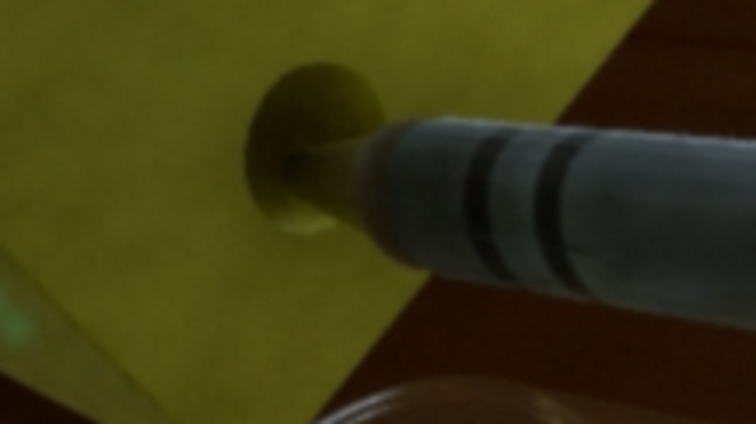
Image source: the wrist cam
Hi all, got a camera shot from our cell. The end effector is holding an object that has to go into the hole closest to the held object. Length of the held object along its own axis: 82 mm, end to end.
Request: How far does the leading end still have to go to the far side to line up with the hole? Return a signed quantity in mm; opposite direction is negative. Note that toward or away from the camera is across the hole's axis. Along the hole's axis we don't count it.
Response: 1.7
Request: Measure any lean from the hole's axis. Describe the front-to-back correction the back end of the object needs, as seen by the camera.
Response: Leaning away from the camera
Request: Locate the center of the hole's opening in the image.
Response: [318, 145]
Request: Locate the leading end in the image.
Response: [299, 175]
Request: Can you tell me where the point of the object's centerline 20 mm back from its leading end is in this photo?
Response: [514, 198]
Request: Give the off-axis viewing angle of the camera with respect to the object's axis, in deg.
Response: 30
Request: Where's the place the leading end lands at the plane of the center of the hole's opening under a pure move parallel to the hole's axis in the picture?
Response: [282, 168]
